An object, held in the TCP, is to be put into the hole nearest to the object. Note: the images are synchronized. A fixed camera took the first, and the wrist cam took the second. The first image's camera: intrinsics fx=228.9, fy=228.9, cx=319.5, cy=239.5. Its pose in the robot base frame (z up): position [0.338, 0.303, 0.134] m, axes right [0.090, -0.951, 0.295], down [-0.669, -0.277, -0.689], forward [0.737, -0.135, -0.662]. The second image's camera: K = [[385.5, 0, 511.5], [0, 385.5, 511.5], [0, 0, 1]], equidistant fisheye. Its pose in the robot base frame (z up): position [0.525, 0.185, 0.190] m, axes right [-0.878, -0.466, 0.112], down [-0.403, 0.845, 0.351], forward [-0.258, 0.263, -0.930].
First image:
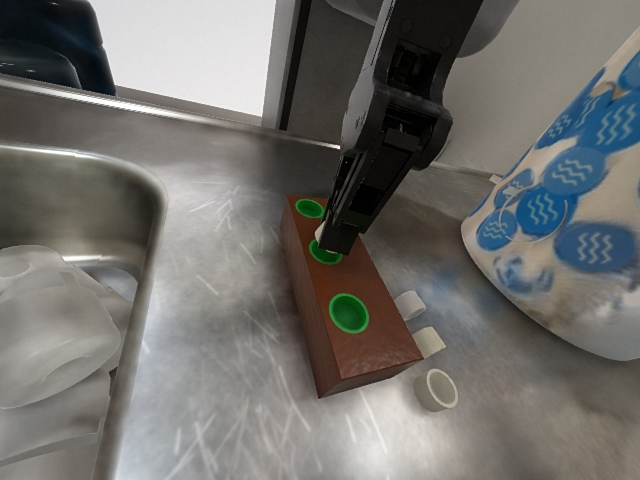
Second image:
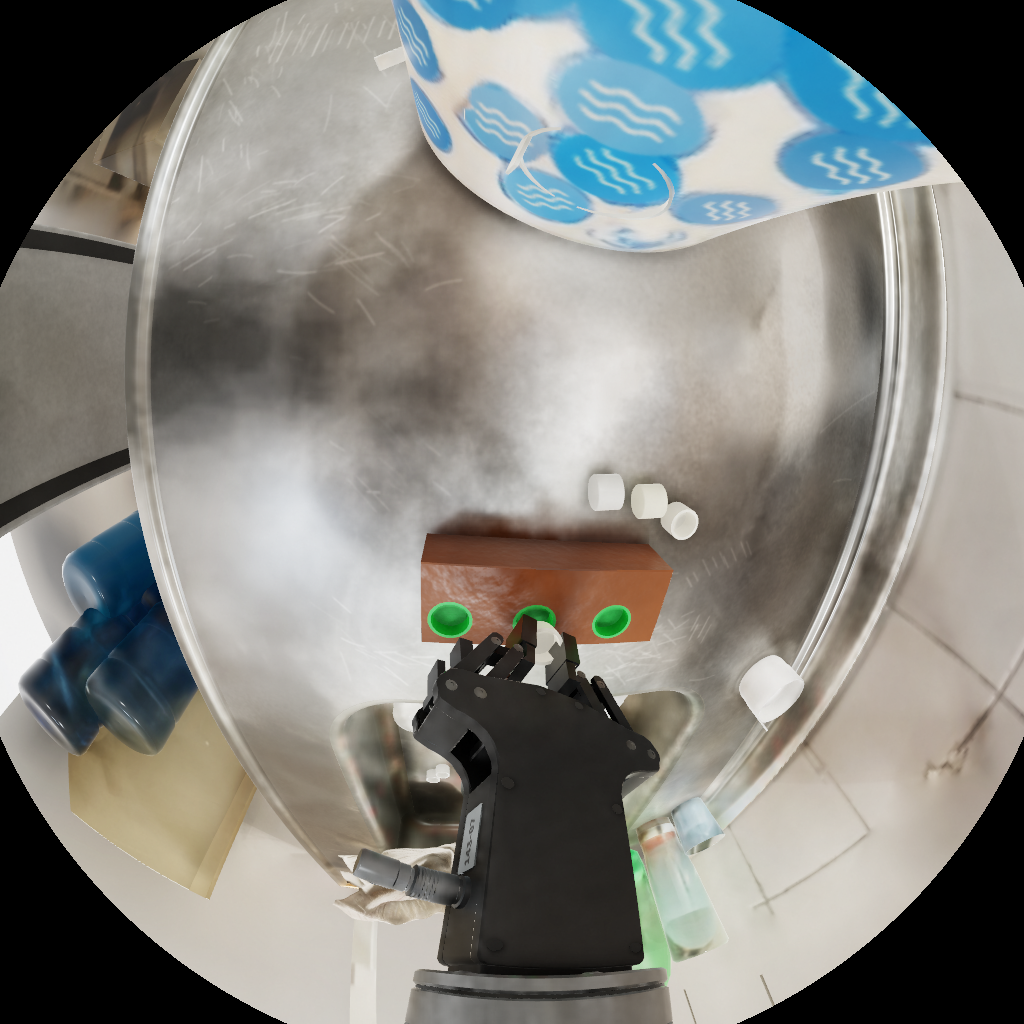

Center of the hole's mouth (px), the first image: (325, 250)
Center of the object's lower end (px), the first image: (326, 242)
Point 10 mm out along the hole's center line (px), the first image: (331, 239)
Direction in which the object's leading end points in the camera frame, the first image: [-0.61, 0.65, 0.45]
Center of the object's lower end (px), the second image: (538, 638)
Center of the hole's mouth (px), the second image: (534, 623)
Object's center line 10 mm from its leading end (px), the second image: (542, 644)
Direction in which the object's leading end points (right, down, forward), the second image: [-0.12, 0.03, 0.99]
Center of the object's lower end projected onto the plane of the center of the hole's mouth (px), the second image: (535, 627)
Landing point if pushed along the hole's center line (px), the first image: (321, 251)
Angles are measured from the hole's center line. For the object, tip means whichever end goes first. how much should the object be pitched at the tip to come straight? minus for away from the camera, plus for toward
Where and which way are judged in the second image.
+21°
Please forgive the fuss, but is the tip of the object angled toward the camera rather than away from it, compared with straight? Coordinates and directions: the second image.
No
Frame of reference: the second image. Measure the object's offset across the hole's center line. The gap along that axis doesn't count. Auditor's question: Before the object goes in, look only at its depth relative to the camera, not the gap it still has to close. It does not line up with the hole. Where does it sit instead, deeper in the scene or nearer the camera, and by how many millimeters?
Deeper in the scene, 3.2 mm
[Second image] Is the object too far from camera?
Yes
